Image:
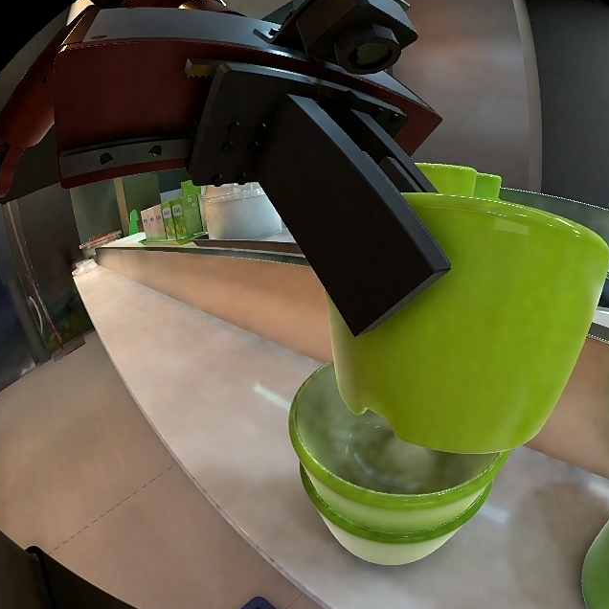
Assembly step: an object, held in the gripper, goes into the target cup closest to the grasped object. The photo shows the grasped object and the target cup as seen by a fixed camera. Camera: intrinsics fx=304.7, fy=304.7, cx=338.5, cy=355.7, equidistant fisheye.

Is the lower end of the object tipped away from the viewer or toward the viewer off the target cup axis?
Toward
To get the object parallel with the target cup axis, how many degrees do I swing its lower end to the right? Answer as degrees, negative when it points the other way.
2
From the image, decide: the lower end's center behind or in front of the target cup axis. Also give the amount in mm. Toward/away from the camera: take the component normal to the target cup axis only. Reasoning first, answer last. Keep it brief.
Lower end at (443, 391), target cup at (403, 401)
Gap along the axis ≈ 13.7 mm
Pushed straight in, it lands at (439, 414)
Its miss has a component of 8.4 px toward the viewer
Scale that way ≈ 1.42 px/mm
Offset = 8.4 / 1.42 = 5.9 mm
Answer: 5.9 mm in front
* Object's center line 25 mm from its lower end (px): (453, 335)
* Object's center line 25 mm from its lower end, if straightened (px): (451, 340)
